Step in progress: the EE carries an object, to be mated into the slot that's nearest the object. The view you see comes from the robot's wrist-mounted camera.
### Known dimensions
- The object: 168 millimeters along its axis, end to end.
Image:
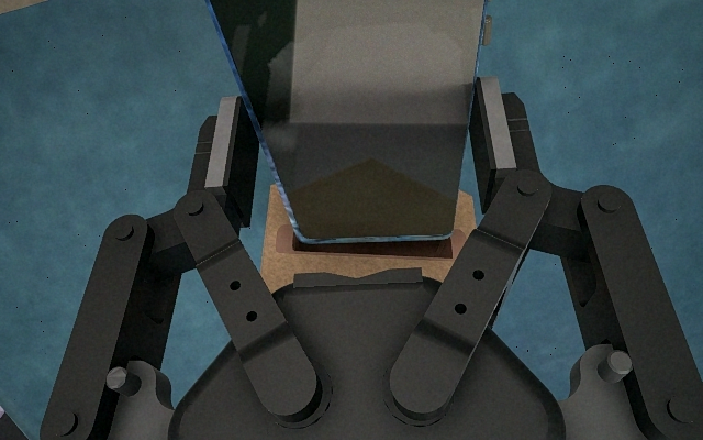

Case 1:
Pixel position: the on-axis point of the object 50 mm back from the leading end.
[366, 170]
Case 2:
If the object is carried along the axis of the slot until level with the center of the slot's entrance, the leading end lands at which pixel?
[372, 242]
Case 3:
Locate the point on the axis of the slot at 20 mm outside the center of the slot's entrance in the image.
[377, 219]
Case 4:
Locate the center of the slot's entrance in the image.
[372, 240]
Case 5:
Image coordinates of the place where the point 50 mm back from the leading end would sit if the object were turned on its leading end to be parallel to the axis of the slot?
[387, 170]
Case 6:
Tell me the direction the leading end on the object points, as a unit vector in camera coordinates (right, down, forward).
[0.10, 0.52, 0.85]
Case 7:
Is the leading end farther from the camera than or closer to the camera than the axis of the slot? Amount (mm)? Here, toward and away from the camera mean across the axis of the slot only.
Closer, 0.6 mm
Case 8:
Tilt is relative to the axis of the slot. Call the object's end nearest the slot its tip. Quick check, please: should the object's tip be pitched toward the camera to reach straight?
Yes
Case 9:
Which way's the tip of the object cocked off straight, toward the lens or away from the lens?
Away
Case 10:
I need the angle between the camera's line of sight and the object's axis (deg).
30 degrees
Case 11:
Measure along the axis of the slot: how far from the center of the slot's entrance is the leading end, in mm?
6.8 mm
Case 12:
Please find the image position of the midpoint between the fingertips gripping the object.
[359, 104]
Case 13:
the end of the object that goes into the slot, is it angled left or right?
right
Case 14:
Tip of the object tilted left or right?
Right
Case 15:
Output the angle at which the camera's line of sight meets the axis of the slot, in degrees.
30 degrees
